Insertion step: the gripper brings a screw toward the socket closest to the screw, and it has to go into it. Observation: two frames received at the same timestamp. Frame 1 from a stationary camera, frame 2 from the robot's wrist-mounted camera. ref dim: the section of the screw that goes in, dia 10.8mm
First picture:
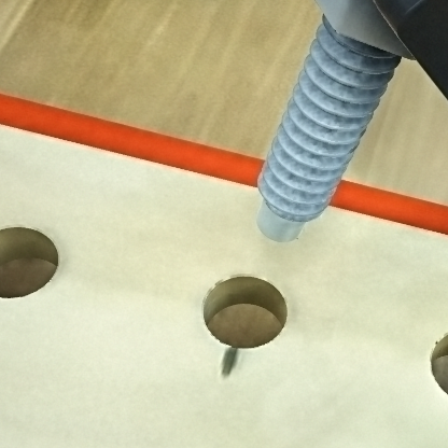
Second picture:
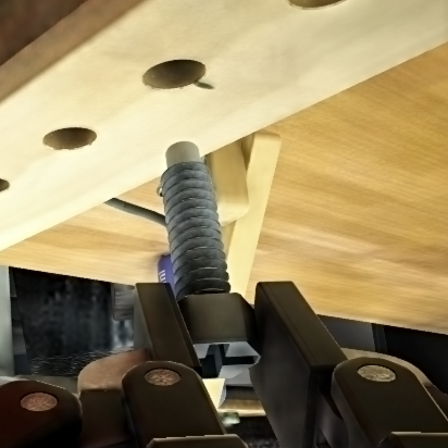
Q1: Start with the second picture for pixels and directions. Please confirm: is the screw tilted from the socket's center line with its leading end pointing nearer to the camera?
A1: No
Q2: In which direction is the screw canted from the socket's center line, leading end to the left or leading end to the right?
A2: Left
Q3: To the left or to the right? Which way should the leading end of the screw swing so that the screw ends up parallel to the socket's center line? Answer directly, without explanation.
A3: Right
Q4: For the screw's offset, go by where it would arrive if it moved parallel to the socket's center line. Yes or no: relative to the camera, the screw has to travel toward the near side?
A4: No
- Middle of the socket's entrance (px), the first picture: [245, 310]
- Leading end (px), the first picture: [277, 226]
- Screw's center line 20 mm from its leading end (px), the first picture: [319, 132]
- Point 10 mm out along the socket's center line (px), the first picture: [246, 280]
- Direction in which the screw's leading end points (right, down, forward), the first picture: [-0.40, 0.57, 0.72]
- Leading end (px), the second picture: [181, 150]
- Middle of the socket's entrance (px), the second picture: [174, 75]
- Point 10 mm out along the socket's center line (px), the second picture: [178, 115]
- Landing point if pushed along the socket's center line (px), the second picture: [172, 63]
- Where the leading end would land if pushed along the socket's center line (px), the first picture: [272, 294]
